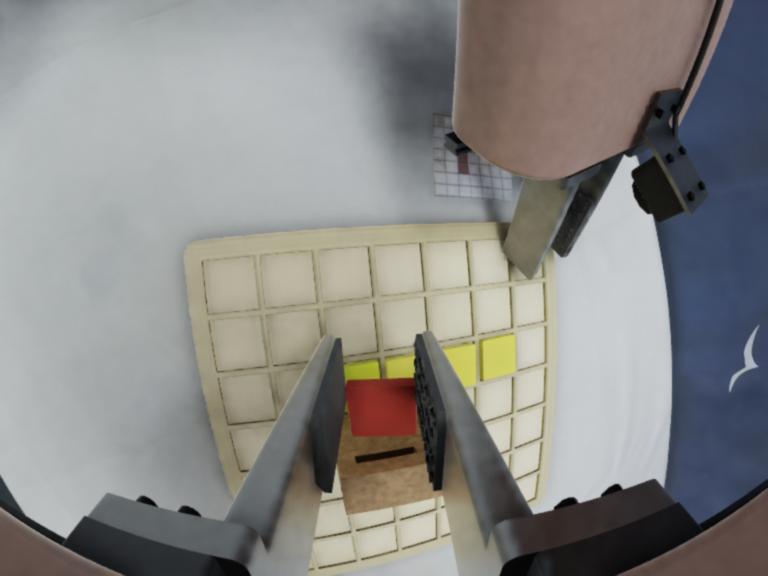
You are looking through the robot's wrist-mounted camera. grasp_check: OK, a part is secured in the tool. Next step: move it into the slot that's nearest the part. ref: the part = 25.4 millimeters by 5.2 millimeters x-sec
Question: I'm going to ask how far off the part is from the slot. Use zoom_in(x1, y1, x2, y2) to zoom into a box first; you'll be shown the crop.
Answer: zoom_in(330, 340, 480, 490)
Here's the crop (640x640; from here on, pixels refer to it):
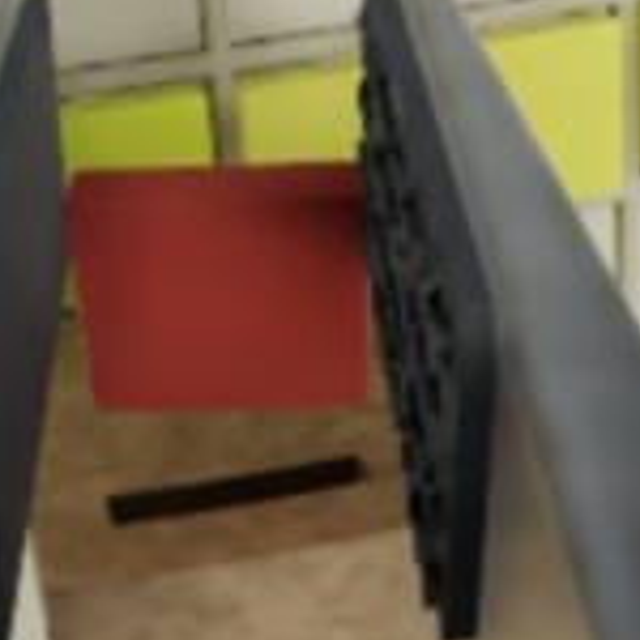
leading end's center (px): [232, 393]
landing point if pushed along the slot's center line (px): [242, 509]
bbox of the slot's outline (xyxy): [104, 454, 375, 526]
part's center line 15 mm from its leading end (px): [222, 275]

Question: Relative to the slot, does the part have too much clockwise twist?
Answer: Yes.

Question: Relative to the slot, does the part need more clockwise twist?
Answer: No.

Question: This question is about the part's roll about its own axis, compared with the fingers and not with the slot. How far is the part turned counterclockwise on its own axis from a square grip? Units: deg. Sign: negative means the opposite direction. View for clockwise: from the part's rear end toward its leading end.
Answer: -2
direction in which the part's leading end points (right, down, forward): [0.06, 0.92, 0.38]
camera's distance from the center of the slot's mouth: 15.3 cm
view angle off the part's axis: 45°

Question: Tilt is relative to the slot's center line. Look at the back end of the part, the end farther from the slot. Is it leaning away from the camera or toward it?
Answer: Toward it

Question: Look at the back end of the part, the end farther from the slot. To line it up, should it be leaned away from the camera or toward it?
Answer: Away

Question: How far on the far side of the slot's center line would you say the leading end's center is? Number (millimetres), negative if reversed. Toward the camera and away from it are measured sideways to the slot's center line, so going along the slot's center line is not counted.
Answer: -4

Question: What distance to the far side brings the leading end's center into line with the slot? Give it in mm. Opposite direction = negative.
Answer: +4
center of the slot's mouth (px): [239, 490]
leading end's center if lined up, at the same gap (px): [228, 376]
